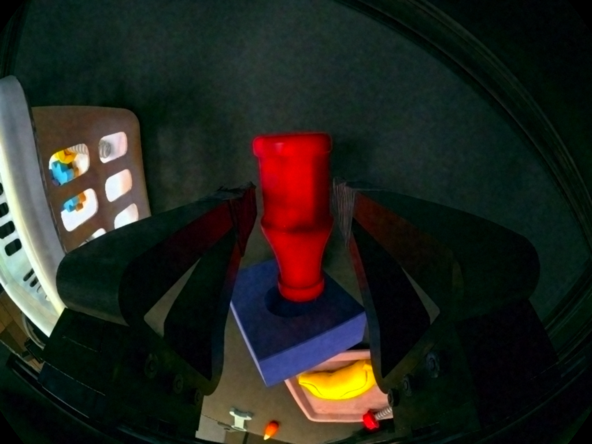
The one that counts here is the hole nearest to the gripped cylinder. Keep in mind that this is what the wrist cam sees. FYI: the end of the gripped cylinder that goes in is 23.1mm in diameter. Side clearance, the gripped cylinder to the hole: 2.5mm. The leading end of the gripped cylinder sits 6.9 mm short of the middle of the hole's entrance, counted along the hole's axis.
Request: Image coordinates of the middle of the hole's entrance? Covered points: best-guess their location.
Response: [290, 298]
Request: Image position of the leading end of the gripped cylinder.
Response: [301, 288]
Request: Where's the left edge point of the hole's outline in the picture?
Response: [264, 300]
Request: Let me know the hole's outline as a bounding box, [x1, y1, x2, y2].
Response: [264, 281, 316, 317]
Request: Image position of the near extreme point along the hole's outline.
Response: [291, 317]
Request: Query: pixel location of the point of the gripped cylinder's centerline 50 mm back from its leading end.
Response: [295, 193]
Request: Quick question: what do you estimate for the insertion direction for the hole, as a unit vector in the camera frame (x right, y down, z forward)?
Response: [0.07, 0.90, 0.43]
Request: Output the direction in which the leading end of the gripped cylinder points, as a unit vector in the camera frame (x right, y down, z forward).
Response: [0.06, 0.92, 0.39]
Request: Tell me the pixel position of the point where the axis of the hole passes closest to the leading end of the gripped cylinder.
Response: [289, 288]
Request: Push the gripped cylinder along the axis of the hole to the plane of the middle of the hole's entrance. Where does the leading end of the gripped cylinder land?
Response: [302, 297]
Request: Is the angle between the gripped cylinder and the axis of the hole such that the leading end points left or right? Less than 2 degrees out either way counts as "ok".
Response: ok
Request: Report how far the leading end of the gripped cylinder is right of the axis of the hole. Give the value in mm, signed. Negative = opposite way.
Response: 6
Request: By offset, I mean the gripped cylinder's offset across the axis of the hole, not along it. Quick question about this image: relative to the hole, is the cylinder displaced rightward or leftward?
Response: It's displaced rightward.
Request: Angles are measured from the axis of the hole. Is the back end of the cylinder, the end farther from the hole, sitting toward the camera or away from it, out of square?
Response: Away from it
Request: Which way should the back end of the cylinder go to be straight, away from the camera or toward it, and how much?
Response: Toward the camera, 3 degrees.
